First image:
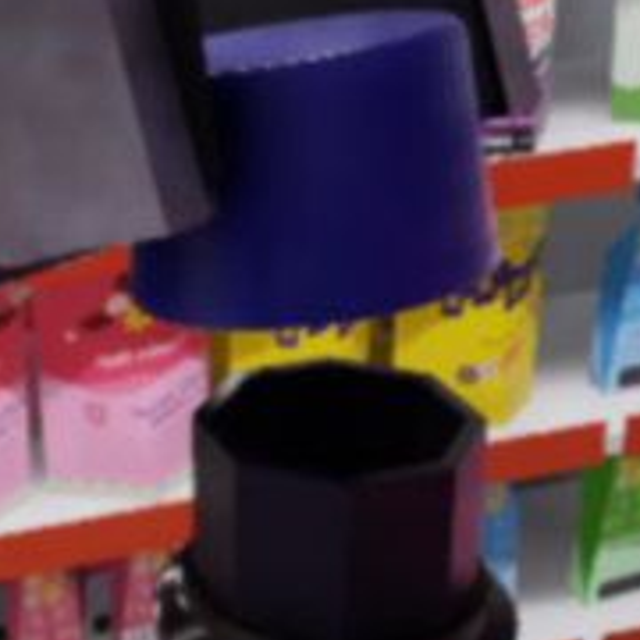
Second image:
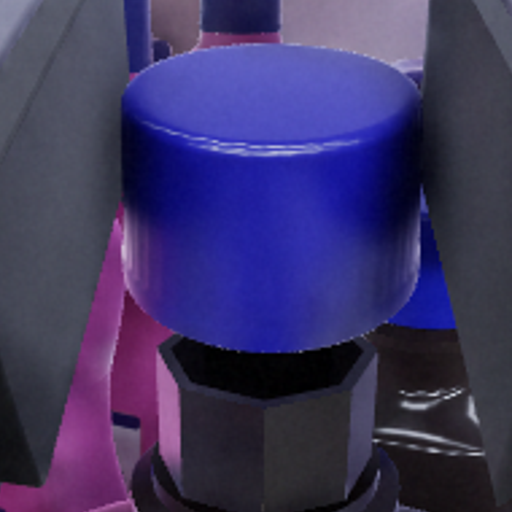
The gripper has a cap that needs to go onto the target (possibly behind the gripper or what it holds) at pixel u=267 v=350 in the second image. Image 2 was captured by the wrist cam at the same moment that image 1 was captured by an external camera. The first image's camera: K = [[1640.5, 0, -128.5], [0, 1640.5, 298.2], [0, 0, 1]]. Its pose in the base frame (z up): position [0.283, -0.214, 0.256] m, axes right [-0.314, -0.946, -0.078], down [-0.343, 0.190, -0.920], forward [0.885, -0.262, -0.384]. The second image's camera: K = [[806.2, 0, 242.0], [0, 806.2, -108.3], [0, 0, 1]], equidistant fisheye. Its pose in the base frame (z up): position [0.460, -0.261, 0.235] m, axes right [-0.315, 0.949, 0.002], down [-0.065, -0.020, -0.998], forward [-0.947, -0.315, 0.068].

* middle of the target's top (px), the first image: (338, 417)
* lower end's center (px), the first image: (311, 277)
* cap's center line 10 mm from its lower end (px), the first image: (296, 155)
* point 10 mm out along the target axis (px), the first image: (342, 304)
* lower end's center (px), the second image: (271, 264)
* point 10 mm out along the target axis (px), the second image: (268, 266)
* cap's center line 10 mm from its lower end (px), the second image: (271, 175)
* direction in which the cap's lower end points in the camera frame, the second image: [0.01, 0.99, 0.12]
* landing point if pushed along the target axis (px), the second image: (269, 364)
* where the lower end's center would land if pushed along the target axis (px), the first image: (307, 406)

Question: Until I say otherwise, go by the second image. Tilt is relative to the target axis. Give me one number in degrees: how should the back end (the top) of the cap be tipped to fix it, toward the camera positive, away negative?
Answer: -11°

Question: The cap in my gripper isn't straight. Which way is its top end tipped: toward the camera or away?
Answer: Toward the camera.

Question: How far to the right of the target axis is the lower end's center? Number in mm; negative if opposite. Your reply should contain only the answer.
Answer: 0.3

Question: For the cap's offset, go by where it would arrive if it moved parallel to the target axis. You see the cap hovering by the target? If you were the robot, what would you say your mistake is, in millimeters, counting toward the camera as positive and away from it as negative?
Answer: +3.0 mm

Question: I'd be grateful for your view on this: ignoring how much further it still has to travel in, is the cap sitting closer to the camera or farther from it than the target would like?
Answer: closer

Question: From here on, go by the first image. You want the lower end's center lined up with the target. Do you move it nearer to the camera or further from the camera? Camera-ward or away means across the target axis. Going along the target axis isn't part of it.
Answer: nearer

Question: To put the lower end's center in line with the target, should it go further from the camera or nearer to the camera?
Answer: nearer
